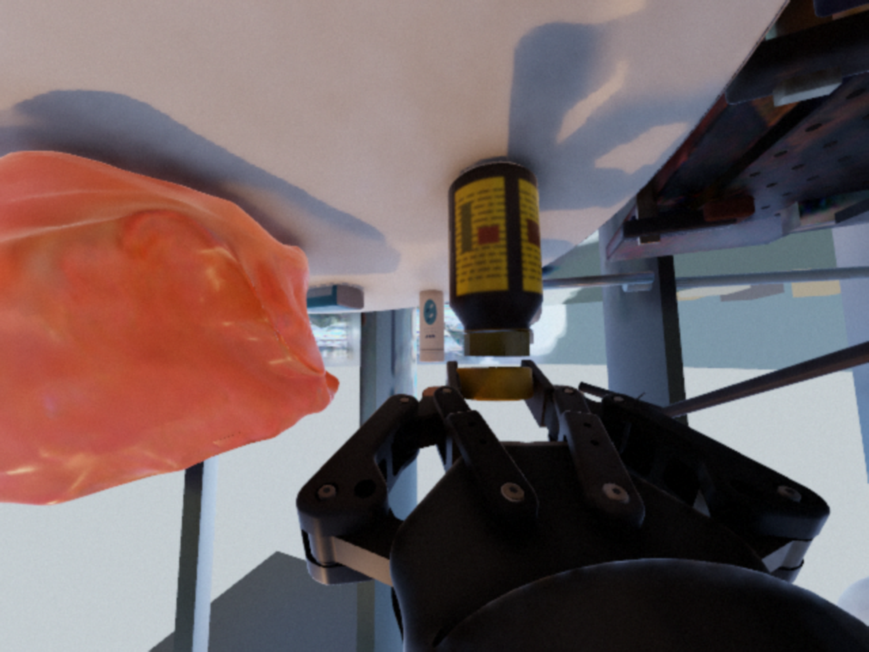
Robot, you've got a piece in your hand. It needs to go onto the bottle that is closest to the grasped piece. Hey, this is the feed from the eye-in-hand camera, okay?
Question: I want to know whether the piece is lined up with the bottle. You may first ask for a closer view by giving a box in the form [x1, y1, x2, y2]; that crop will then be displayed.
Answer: [420, 290, 560, 430]
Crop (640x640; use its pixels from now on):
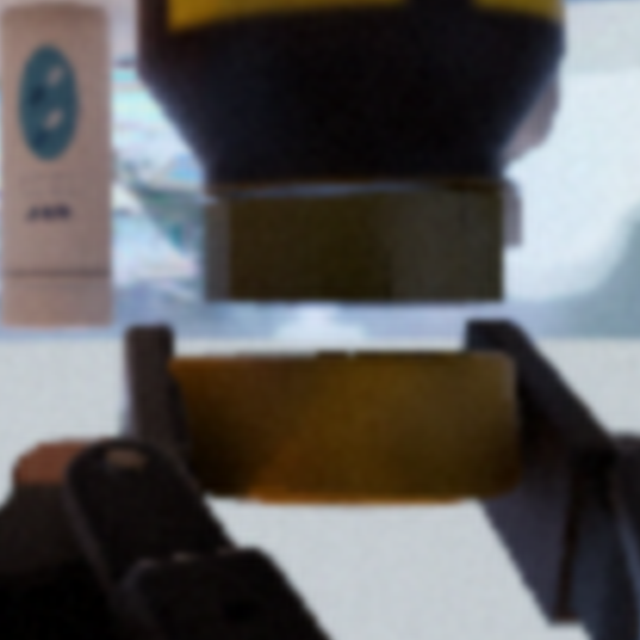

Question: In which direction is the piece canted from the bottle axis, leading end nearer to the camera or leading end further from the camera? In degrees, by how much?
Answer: Further, 3.0 deg

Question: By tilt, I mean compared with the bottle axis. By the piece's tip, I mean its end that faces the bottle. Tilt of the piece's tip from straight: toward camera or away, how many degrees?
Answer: Away, 3.0°

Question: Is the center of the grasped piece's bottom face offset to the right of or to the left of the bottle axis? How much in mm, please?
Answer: Left, 2.4 mm

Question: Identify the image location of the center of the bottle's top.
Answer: (351, 303)

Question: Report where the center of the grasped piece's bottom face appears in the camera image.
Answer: (333, 351)

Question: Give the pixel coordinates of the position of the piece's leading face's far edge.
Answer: (334, 349)

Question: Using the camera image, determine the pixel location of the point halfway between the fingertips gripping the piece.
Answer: (311, 380)

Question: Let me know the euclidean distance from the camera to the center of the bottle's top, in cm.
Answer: 15.7 cm

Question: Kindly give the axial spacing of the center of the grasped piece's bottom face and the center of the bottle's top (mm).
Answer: 6.0 mm

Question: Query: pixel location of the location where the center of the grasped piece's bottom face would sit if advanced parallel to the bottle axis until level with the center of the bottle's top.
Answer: (331, 303)
